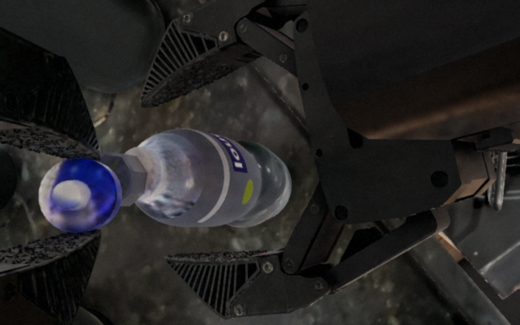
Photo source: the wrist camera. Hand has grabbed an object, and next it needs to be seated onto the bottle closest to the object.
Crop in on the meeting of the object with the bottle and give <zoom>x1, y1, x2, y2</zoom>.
<zoom>0, 120, 170, 290</zoom>
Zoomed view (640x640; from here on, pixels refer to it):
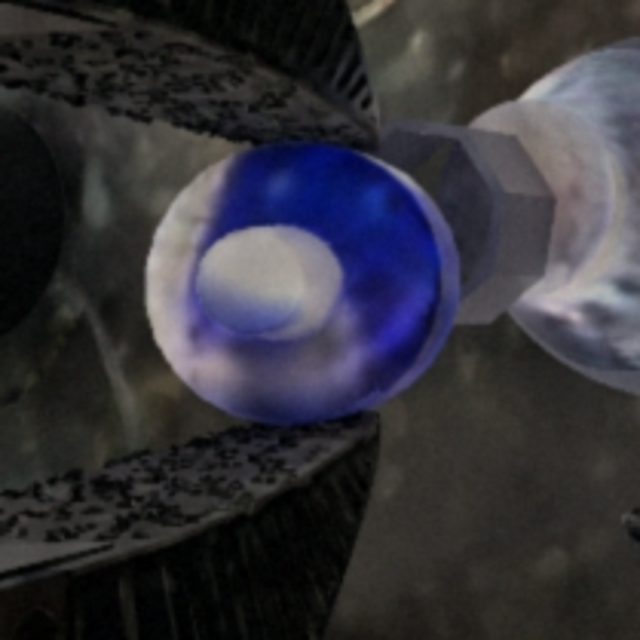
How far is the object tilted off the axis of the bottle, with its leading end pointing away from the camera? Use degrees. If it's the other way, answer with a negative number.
23.2
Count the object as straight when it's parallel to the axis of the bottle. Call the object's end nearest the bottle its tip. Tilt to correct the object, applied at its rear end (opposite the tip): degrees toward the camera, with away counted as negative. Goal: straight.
-23.2°
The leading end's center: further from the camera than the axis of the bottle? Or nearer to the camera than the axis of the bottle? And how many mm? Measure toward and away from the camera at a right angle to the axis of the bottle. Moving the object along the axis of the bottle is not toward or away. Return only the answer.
5.6 mm further
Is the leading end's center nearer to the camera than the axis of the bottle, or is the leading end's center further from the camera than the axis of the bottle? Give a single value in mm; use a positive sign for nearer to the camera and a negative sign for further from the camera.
-5.6
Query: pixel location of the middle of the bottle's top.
(413, 219)
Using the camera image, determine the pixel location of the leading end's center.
(324, 282)
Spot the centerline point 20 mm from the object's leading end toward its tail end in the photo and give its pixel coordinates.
(279, 281)
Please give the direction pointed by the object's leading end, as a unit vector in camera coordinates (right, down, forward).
[-0.12, 0.07, 0.99]
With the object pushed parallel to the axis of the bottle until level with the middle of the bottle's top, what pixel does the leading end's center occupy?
(367, 283)
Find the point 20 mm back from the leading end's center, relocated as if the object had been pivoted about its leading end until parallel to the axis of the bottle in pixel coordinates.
(202, 280)
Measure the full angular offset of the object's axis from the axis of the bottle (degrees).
23.2
